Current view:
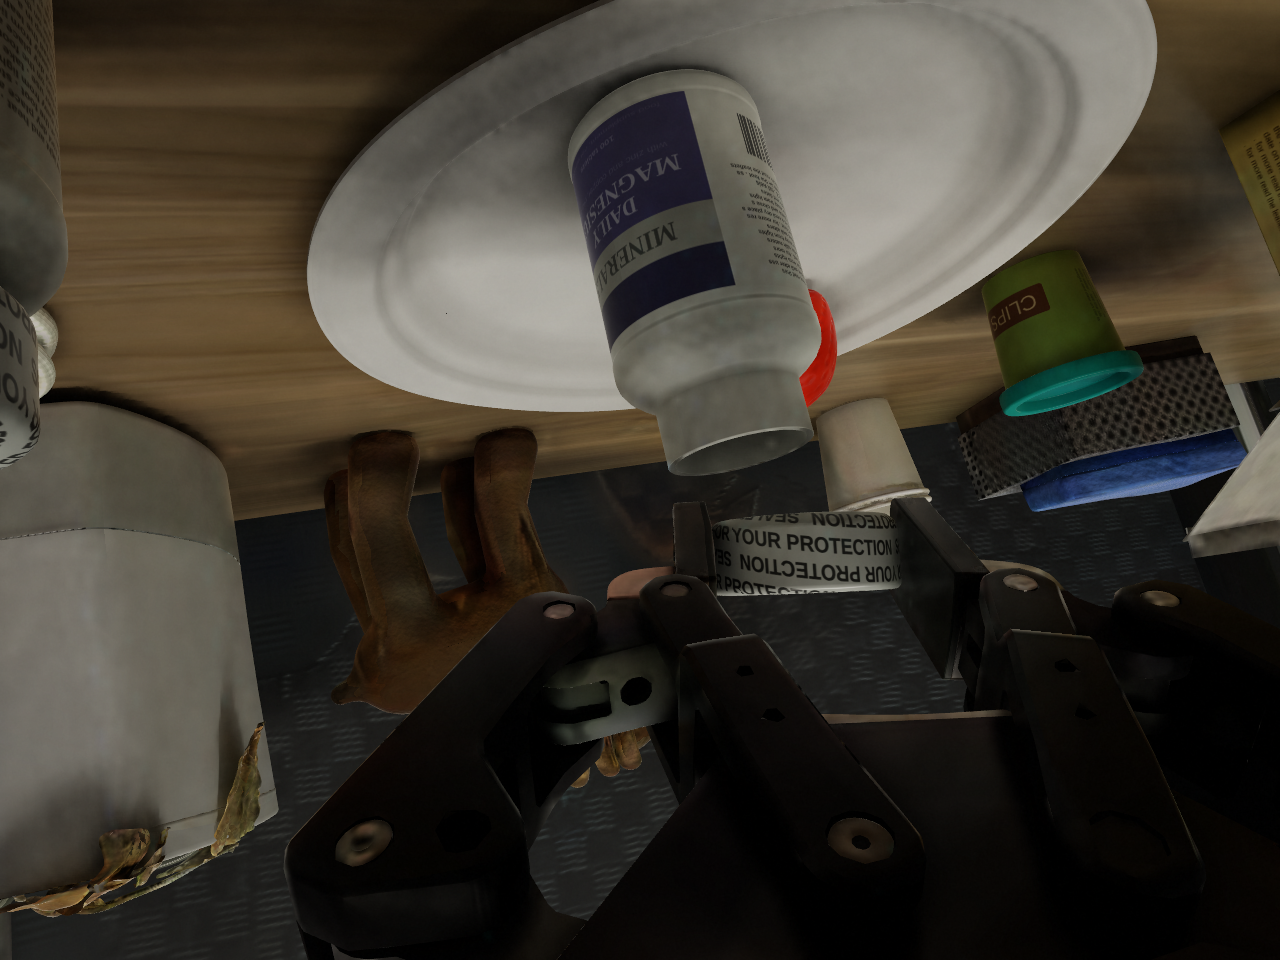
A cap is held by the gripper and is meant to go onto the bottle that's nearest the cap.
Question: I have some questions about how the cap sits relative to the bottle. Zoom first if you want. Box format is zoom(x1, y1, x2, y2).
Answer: zoom(580, 350, 930, 700)
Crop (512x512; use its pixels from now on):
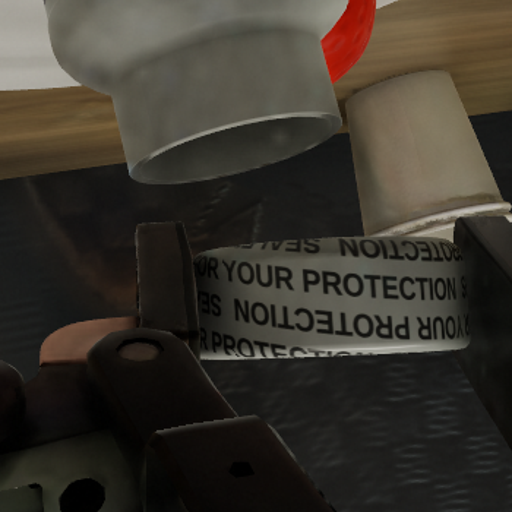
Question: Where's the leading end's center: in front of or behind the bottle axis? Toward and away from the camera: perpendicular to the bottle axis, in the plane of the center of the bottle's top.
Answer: Behind
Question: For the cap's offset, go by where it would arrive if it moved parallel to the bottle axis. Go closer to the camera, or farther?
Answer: Closer.
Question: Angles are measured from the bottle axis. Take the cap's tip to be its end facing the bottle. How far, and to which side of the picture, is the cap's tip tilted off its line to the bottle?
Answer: 10° to the right
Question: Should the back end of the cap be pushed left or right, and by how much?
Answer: Right, 10°
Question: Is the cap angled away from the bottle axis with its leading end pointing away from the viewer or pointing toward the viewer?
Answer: Toward
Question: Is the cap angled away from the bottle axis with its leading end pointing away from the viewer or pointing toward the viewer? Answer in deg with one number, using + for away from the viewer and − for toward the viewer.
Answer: -3
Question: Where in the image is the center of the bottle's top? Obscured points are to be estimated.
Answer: [235, 151]
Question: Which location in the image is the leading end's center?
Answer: [320, 248]
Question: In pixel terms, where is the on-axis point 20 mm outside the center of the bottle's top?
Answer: [268, 283]
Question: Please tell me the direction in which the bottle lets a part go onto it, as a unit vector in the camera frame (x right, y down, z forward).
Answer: [-0.21, -0.95, 0.22]
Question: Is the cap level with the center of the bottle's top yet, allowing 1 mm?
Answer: No
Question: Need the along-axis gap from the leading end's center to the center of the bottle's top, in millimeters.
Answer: 16.5
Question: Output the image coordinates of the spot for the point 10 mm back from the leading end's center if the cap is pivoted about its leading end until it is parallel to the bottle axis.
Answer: [337, 315]
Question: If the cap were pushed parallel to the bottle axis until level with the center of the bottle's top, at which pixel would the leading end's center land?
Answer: [292, 142]
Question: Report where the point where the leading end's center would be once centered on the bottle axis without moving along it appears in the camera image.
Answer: [262, 259]
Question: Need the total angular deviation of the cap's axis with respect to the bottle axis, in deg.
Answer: 11
